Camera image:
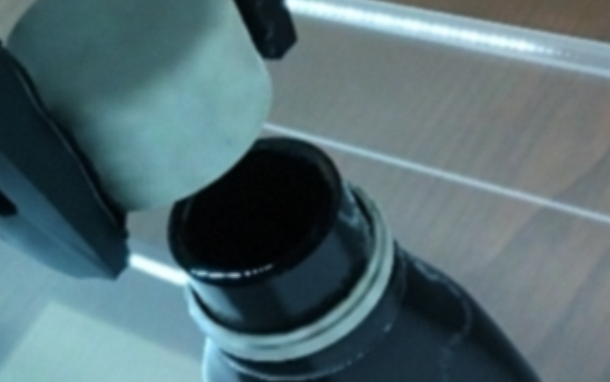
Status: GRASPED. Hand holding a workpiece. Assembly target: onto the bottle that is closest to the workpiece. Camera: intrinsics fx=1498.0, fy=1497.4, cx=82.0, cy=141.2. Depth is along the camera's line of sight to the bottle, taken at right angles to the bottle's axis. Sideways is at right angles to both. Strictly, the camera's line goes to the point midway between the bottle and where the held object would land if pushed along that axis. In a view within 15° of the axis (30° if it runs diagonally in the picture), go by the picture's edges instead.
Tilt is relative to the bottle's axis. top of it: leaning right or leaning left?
right

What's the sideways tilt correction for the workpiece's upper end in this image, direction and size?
Left, 4°

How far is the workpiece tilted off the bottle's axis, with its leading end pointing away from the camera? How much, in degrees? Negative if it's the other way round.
-1

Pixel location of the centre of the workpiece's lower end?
(155, 121)

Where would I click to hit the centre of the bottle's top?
(251, 207)

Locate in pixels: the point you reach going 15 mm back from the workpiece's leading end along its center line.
(109, 32)

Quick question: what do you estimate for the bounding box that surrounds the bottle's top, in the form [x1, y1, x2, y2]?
[167, 134, 339, 285]

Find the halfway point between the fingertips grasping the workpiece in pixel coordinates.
(186, 163)

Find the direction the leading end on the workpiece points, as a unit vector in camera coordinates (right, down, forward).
[0.39, 0.67, 0.63]

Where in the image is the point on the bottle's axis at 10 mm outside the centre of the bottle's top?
(221, 160)

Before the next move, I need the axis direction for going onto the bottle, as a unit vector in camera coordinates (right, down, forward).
[0.44, 0.62, 0.65]

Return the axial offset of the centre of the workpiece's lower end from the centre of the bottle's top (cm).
2.06 cm

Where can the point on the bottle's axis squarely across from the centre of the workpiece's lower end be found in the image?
(188, 106)

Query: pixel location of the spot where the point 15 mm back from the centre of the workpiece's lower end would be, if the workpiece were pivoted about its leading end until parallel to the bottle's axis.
(102, 39)

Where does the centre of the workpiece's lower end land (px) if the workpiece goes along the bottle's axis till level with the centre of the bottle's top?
(220, 219)
